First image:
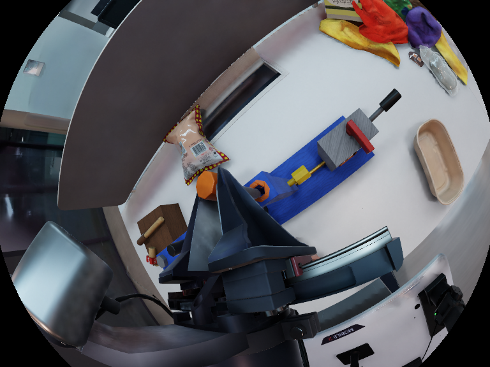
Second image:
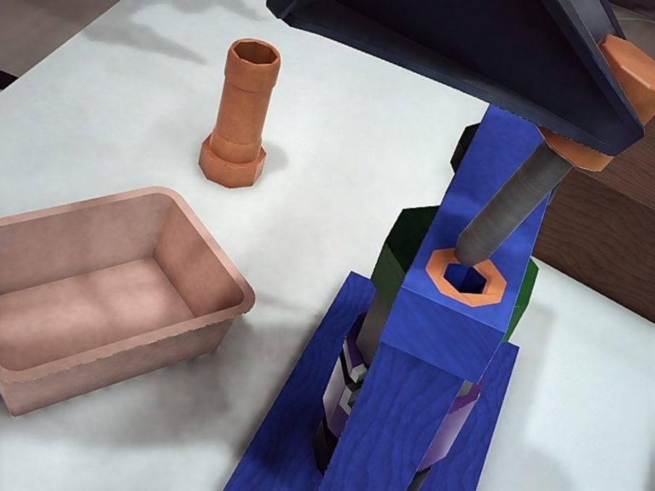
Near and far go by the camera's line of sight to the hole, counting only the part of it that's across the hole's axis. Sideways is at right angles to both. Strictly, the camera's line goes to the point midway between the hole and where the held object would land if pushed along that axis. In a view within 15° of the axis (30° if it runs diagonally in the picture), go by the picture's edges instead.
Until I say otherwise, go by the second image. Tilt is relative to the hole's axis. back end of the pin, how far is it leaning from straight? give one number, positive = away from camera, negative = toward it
+7°

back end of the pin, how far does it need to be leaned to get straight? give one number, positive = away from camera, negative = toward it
-7°

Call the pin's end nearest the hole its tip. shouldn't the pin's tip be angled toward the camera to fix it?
no

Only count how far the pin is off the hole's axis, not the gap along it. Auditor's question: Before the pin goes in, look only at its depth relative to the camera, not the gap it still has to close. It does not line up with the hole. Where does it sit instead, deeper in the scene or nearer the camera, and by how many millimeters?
Deeper in the scene, 2 mm

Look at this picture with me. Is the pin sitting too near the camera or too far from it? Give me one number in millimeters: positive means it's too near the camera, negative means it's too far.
-2 mm

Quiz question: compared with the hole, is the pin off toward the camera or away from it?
Away from it

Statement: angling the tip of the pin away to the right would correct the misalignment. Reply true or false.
true

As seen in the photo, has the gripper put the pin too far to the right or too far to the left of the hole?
It has put it too far to the left.

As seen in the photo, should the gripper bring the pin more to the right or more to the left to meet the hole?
It should bring it more to the right.

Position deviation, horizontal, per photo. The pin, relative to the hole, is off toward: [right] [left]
Left
